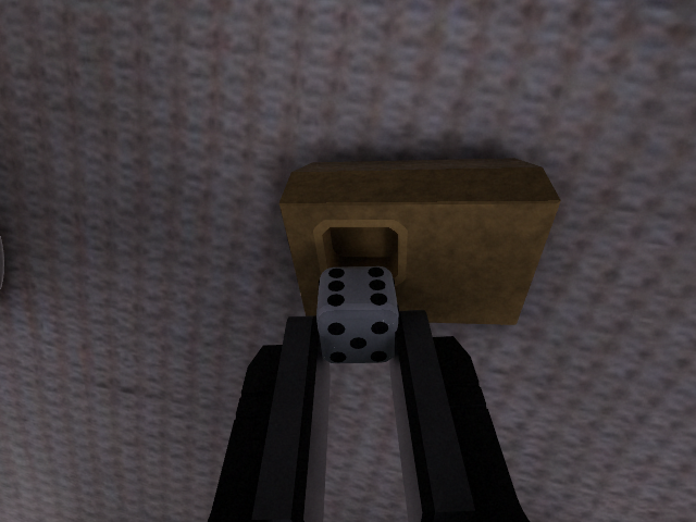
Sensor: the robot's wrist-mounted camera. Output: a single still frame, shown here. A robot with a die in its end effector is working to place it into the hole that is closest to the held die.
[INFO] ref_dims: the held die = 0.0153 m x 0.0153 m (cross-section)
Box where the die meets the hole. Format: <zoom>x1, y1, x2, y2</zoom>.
<zoom>280, 160, 500, 380</zoom>
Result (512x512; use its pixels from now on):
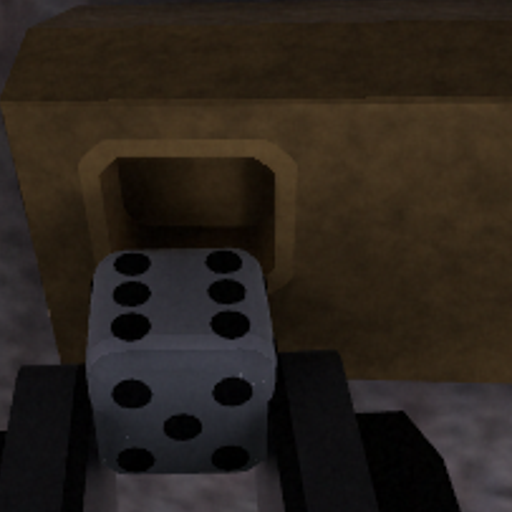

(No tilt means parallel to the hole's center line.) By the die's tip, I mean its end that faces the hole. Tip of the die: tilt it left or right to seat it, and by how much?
Right by 5°

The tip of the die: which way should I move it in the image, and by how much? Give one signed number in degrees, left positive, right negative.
-5°

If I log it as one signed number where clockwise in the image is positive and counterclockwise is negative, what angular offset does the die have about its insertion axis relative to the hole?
3°

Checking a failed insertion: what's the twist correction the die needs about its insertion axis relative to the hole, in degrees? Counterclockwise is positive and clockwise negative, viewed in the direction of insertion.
3°

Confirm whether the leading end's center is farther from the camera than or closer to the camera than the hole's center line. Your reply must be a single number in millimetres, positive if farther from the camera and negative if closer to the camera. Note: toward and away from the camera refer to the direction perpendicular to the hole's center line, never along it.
0

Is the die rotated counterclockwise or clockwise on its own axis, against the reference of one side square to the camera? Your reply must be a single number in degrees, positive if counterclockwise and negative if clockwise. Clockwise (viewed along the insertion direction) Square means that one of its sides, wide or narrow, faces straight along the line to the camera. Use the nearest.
-1

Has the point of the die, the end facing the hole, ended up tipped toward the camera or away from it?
Away from it

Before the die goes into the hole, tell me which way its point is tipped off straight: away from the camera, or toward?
Away

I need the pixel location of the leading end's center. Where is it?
(177, 301)

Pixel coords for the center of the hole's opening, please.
(189, 223)

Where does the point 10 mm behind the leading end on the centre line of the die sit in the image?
(180, 379)

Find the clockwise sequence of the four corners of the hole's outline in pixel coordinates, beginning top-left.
(95, 156), (276, 155), (274, 284), (115, 281)

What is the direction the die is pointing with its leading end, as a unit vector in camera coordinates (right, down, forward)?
[-0.01, -0.60, 0.80]

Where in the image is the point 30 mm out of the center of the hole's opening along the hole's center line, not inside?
(163, 481)

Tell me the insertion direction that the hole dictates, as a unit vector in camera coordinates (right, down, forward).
[0.09, -0.68, 0.73]

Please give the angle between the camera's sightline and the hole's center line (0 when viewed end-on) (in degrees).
42

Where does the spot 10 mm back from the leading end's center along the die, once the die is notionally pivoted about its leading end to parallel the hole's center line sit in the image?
(168, 387)

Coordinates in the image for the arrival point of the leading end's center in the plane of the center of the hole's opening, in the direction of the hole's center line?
(186, 224)
